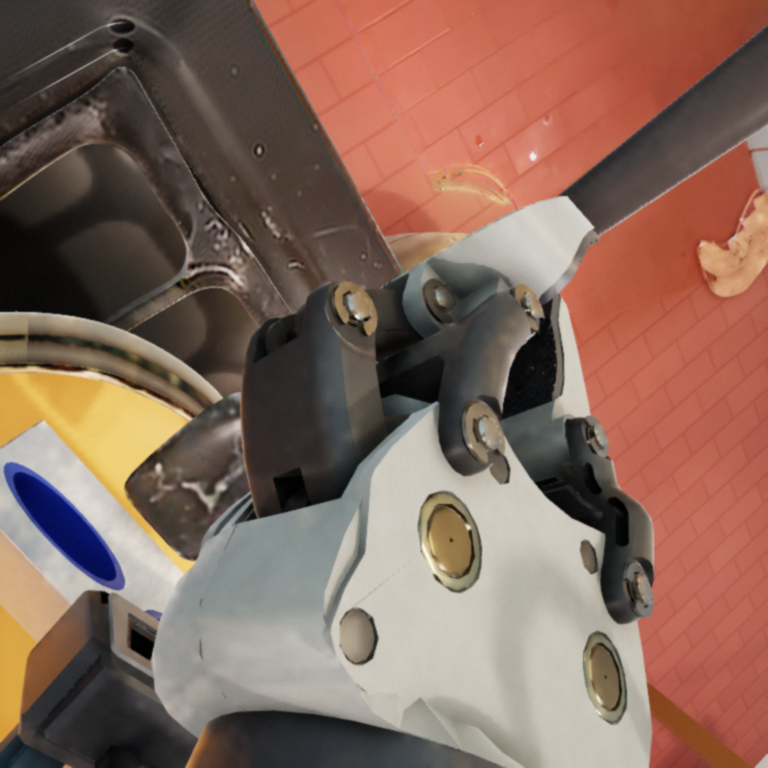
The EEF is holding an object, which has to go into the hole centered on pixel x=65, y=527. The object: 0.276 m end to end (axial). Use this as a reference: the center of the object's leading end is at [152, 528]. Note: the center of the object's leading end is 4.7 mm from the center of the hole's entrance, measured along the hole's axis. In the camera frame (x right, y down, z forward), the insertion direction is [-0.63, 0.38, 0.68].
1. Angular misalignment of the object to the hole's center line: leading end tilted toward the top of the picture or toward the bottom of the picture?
down

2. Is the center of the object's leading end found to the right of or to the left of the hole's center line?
right

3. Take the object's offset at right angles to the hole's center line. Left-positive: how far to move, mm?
25 mm

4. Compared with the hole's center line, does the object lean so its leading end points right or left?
left

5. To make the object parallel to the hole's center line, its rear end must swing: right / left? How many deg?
left, 14°
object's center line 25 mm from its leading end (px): [204, 490]
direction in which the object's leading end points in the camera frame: [-0.77, 0.55, 0.33]
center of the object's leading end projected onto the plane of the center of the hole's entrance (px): [147, 531]
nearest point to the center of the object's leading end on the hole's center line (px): [70, 523]
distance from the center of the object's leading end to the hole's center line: 26 mm
